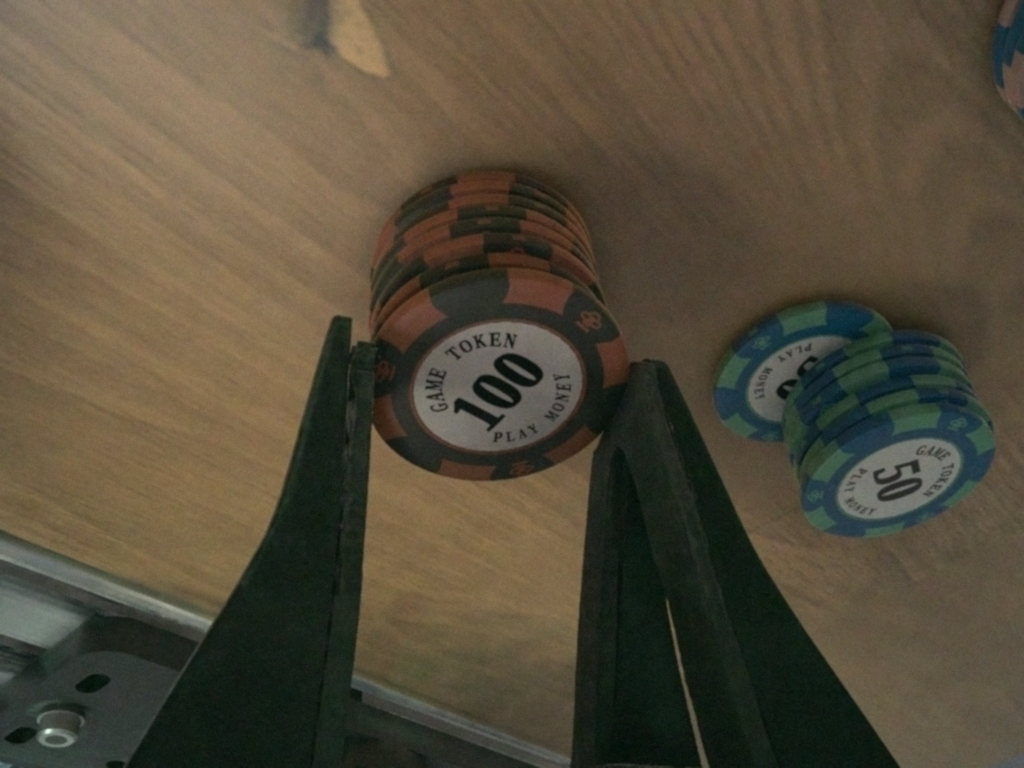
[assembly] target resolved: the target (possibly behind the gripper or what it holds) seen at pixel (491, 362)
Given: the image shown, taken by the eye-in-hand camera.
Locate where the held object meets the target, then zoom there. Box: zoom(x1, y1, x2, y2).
zoom(230, 120, 720, 610)
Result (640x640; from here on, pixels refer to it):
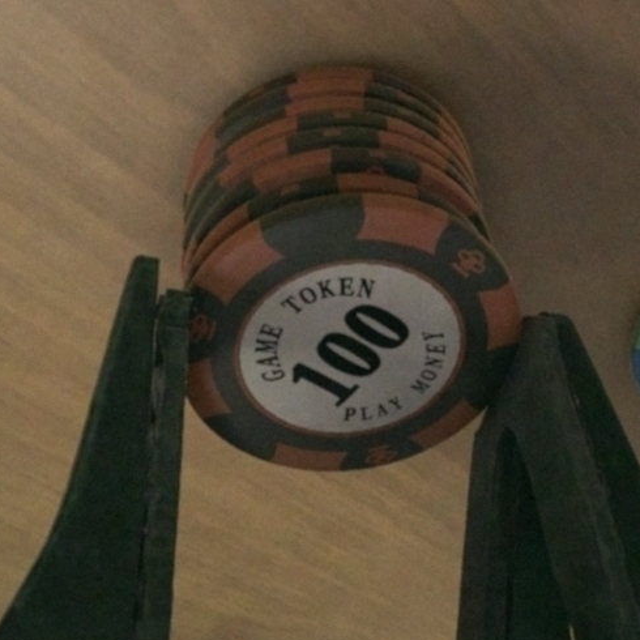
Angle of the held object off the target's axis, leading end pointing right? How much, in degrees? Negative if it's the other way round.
-1
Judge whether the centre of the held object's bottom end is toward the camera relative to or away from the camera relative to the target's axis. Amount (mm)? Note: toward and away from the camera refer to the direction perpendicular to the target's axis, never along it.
toward, 6.4 mm
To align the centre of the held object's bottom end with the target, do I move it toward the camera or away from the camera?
away
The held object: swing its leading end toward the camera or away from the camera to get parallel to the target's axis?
toward
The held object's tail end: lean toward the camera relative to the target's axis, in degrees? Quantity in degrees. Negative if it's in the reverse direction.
4
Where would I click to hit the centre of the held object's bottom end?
(347, 335)
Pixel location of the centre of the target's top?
(341, 317)
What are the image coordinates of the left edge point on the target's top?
(183, 340)
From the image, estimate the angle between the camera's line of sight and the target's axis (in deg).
43 degrees
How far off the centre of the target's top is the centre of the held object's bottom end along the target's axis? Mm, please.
10.0 mm
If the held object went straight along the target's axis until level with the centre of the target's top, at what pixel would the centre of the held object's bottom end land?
(339, 278)
